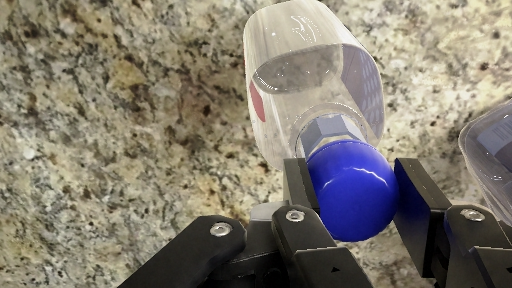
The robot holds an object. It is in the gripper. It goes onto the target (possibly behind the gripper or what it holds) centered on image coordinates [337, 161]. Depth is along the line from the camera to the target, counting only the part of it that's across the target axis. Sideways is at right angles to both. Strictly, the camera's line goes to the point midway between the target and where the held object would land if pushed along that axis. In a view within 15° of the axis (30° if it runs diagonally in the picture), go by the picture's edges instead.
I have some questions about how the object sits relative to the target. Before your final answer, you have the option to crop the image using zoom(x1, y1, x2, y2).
zoom(250, 50, 450, 250)
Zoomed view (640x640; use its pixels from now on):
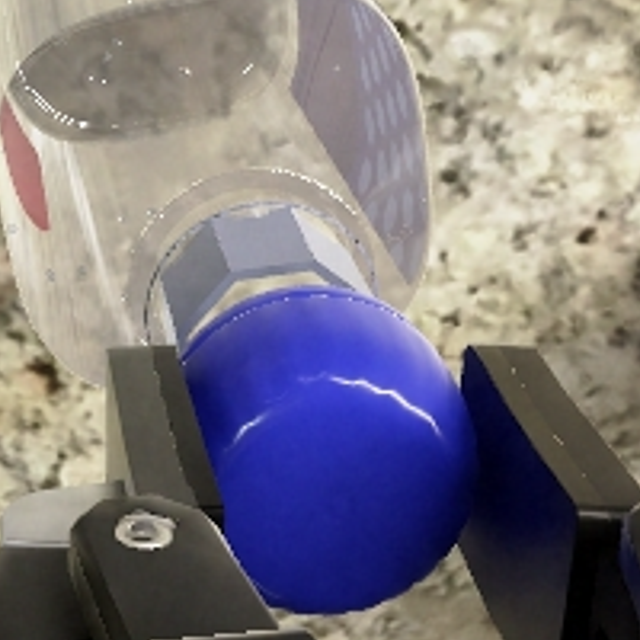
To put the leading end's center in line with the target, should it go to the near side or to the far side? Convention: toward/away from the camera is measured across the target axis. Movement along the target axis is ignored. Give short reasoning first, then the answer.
Leading end at [298, 410], target at [279, 356]
Gap along the axis ≈ 21.8 mm
Pushed straight on, it lands at [264, 322]
Its miss has a component of 37.7 px to the near side
Scale that way ≈ 7.19 px/mm
Offset = 37.7 / 7.19 = 5.2 mm
Final answer: far side
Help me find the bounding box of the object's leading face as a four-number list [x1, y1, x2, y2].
[157, 279, 439, 532]
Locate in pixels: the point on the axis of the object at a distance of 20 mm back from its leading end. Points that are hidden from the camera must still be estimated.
[335, 503]
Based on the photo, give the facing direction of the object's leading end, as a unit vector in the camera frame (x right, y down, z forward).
[-0.02, -0.40, 0.92]
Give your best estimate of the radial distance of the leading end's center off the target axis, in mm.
5.2 mm
